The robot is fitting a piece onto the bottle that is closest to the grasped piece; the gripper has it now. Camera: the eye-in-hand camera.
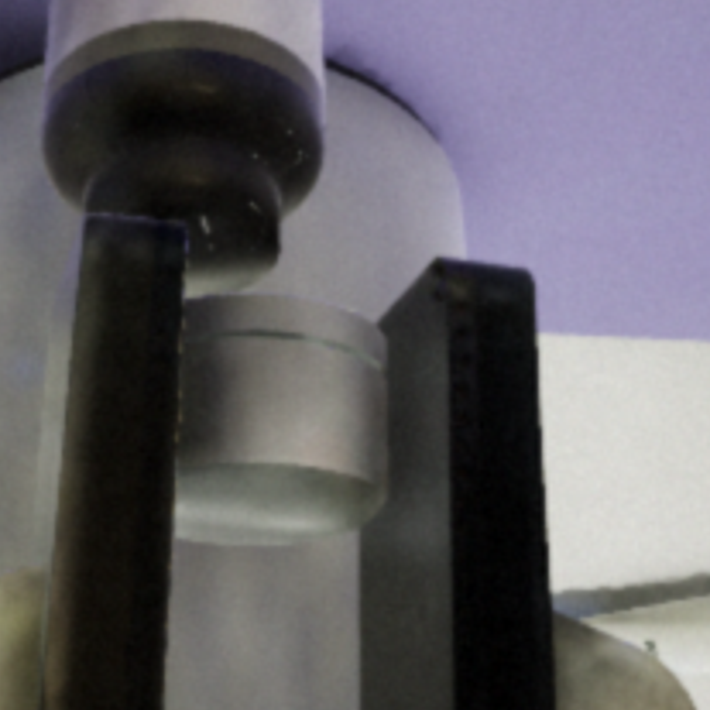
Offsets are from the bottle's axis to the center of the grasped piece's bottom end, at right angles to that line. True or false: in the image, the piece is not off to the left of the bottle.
True
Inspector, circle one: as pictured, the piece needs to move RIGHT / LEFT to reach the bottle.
Left
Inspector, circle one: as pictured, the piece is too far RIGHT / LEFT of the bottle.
Right
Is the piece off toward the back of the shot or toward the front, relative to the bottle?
Toward the back
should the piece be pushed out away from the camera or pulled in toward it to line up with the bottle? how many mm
pulled in toward the camera, 3 mm
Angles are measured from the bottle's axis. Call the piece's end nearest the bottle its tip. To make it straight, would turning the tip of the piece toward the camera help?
No
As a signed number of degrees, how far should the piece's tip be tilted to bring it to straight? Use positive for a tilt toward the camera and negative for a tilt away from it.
-6°
